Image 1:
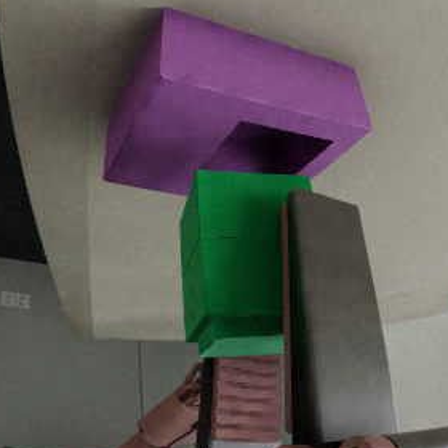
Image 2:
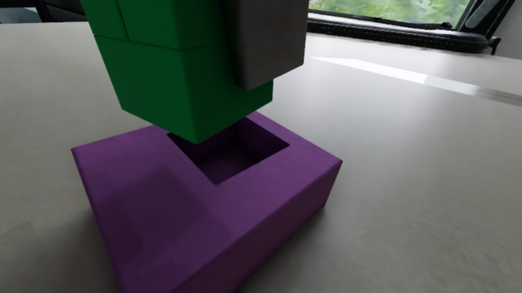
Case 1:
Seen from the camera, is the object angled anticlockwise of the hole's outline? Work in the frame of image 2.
Yes

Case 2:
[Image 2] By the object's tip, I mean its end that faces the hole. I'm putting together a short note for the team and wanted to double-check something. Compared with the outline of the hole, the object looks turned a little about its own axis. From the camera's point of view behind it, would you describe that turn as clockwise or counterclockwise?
Counterclockwise

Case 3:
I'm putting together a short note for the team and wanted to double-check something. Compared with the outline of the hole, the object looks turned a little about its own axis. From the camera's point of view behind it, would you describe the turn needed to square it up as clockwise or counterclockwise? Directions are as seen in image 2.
Clockwise

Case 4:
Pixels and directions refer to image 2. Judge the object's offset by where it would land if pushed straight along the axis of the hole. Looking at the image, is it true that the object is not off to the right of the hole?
Yes

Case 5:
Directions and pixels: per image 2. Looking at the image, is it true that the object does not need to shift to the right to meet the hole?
No

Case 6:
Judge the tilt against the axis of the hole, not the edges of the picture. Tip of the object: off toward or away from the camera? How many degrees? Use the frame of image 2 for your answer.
Toward, 3°

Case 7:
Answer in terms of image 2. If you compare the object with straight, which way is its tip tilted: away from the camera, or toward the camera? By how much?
Toward the camera, 3 degrees

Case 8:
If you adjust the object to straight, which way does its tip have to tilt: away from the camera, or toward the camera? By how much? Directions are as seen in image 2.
Away from the camera, 3 degrees

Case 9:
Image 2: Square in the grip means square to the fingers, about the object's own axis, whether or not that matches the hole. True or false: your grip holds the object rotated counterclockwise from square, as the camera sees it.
True

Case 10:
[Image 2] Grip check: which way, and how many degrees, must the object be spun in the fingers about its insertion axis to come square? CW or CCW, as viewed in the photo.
CW 14°

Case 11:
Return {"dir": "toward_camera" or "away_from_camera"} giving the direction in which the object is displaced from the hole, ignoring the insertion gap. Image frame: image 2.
{"dir": "toward_camera"}

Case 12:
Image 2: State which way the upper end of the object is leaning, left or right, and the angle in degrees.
Left, 3 degrees
